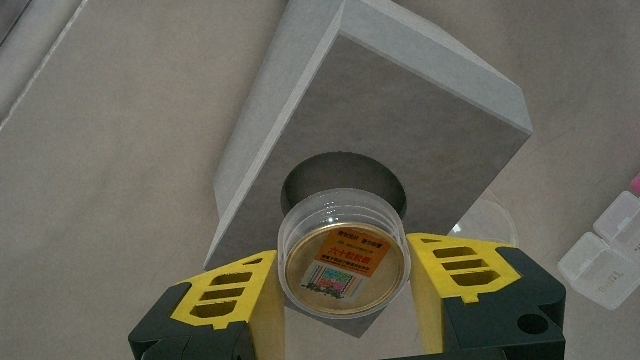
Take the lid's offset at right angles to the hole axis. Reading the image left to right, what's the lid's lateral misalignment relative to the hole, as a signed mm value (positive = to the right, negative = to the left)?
+0.9 mm
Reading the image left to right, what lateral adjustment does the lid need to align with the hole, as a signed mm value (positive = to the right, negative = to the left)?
-0.9 mm
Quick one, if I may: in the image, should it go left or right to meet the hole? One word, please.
left
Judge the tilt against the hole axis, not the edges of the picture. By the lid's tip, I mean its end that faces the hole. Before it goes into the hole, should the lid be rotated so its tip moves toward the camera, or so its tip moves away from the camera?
It should be rotated so its tip moves toward the camera.
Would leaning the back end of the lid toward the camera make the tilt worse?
Yes
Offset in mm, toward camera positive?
2.9 mm
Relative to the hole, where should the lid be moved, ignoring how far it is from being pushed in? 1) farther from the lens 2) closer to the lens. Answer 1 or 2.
1
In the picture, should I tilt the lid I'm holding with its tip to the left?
No
